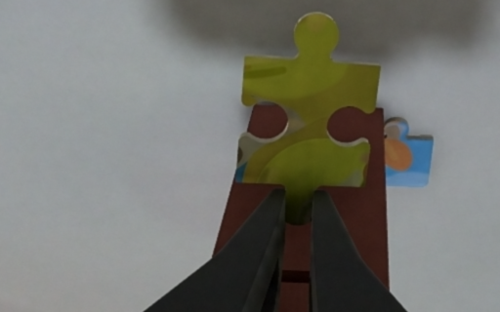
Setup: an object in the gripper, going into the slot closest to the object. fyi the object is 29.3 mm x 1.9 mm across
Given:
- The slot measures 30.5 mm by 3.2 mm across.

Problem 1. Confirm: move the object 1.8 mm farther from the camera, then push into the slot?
Not yet. Tilt the object's rear end 11° left and 22° closer to the camera, pivoting on its leading end. Roll it 8° clockwise, as seen from its rear end. Then make that move, and guide it straight in.

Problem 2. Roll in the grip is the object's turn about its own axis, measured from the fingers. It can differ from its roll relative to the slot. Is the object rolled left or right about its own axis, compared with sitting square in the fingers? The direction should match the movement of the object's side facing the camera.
right

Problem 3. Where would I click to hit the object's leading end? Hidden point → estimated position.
(297, 223)

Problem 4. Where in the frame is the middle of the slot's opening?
(302, 276)

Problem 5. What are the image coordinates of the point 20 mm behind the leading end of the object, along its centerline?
(305, 143)

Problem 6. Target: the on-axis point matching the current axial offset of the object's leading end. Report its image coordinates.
(295, 216)

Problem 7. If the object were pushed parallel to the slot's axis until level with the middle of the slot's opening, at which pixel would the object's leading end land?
(304, 283)

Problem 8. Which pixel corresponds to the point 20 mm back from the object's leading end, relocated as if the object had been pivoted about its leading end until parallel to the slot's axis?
(290, 167)

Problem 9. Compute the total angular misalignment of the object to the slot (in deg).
24
